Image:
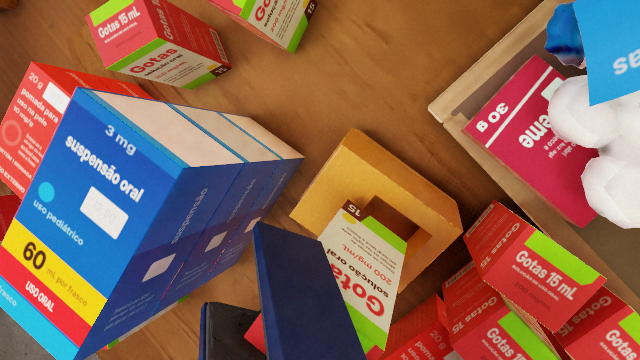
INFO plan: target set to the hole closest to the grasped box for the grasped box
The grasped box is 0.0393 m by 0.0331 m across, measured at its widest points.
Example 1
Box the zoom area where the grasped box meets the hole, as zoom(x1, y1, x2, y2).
zoom(280, 140, 480, 340)
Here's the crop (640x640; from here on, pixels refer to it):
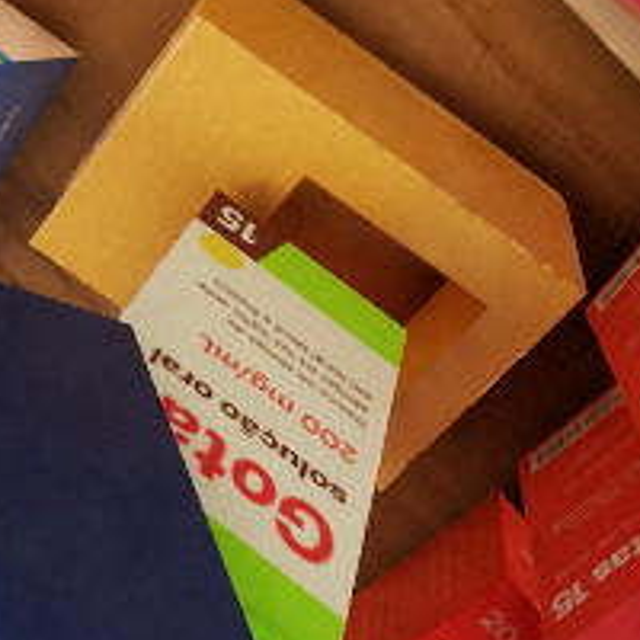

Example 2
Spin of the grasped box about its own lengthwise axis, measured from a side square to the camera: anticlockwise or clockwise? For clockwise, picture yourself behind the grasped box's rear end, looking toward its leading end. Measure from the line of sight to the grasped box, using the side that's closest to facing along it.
Clockwise

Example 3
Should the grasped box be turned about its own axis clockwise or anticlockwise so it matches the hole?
Clockwise

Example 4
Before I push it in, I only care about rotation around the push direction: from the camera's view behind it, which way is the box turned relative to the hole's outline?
Counterclockwise

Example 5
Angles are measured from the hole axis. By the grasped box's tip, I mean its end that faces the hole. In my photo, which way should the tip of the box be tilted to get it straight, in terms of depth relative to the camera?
Toward the camera

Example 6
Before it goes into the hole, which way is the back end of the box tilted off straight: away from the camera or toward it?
The back end is tilted 6.7° toward the camera.

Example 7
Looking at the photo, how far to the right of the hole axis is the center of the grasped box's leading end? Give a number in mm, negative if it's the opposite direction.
-13.4

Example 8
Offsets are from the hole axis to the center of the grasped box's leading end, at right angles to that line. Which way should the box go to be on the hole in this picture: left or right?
right

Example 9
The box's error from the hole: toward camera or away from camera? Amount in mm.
Toward camera, 1.8 mm.
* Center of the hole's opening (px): [338, 305]
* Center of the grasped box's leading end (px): [256, 327]
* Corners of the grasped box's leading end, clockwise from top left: [217, 186], [408, 329], [292, 462], [114, 325]
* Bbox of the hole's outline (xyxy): [195, 174, 490, 427]
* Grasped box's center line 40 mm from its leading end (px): [200, 439]
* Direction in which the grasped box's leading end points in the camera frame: [0.29, -0.25, 0.92]
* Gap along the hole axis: 15.9 mm
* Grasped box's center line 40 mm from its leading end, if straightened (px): [220, 473]
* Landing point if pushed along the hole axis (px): [267, 282]
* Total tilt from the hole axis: 8.4°
